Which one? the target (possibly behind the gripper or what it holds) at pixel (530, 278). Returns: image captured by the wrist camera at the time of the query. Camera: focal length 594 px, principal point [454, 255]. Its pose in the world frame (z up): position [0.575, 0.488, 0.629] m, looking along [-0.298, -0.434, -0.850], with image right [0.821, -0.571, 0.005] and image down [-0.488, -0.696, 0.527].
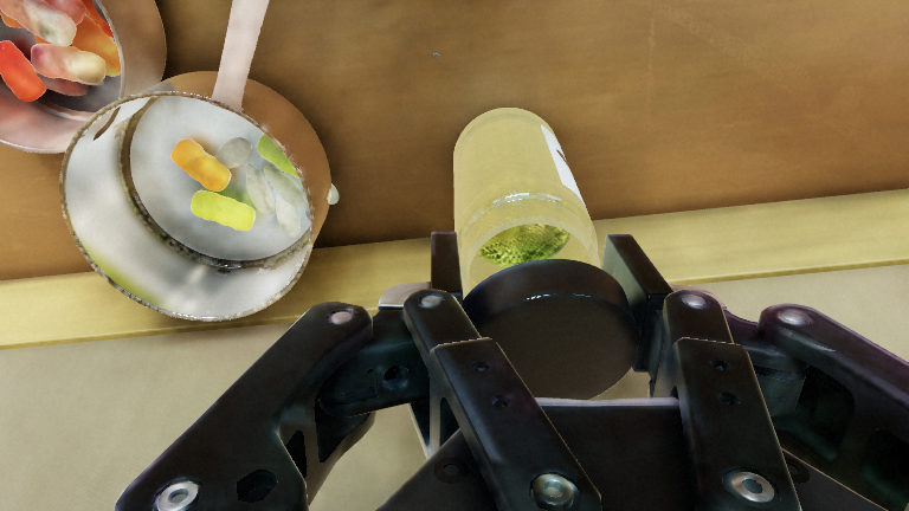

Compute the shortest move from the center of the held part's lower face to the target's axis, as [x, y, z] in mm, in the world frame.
[0.8, 2.8, 0.0]

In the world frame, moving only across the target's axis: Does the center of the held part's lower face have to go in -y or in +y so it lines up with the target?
+y

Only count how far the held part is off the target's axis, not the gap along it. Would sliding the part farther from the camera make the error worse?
Yes

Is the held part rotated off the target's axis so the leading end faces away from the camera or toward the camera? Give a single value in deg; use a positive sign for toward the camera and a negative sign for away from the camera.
11

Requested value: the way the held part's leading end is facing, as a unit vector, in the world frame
[0.06, 0.18, -0.98]

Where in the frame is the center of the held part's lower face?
[540, 322]

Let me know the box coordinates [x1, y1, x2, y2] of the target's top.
[460, 216, 601, 333]

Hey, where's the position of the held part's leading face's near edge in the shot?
[528, 260]

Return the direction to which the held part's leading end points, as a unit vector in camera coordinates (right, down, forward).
[-0.06, -0.67, 0.74]

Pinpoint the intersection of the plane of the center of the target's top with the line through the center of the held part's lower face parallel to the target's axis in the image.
[533, 286]

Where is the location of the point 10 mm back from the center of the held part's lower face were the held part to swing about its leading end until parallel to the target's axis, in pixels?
[545, 347]
